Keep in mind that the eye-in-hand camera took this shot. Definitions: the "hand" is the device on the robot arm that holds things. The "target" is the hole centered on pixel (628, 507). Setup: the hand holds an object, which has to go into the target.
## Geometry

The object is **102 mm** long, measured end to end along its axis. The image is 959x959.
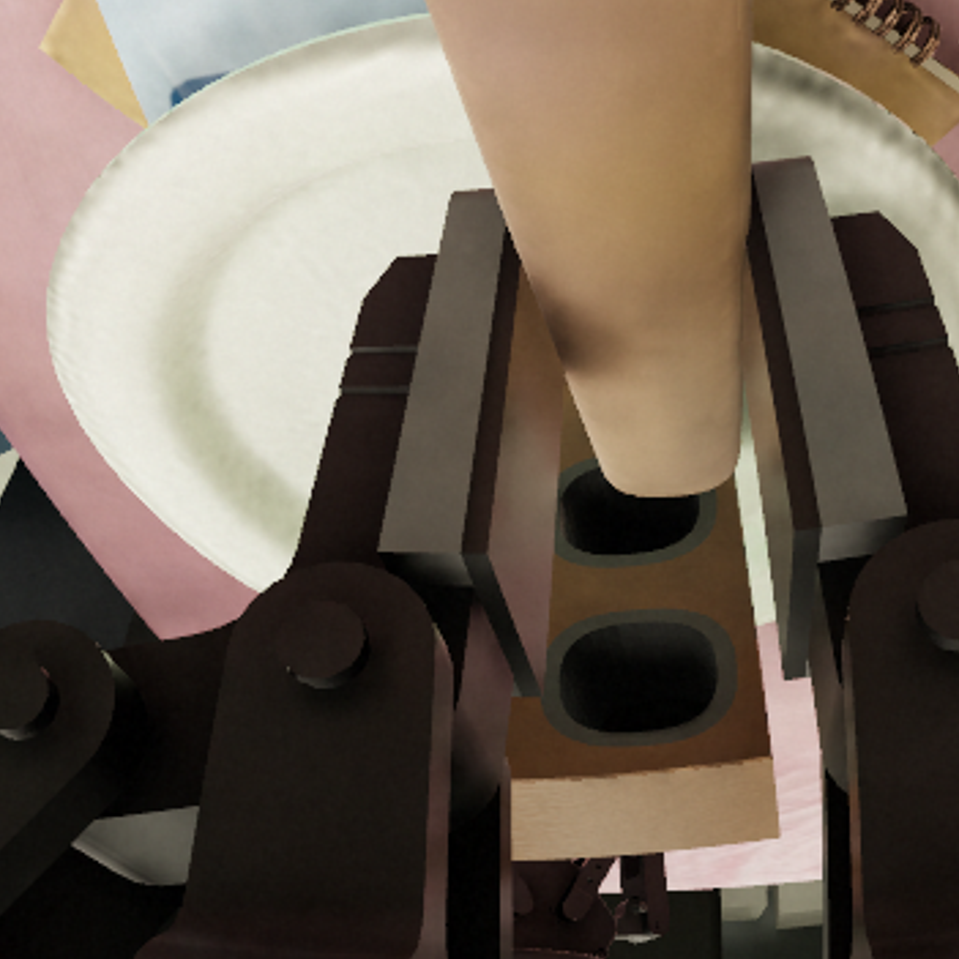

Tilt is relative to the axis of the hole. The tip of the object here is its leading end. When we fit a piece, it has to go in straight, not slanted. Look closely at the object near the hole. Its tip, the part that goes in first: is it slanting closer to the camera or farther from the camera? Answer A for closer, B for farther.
B
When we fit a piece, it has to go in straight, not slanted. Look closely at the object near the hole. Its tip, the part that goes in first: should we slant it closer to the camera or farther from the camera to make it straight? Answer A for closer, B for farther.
A
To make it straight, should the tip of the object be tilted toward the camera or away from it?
The tip should be tilted 20° toward the camera.
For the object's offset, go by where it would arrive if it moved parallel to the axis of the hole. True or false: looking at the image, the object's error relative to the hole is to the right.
True
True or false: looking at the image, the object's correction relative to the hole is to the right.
False
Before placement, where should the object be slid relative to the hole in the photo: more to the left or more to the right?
It should be slid more to the left.
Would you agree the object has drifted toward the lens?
Yes
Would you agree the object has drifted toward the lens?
Yes
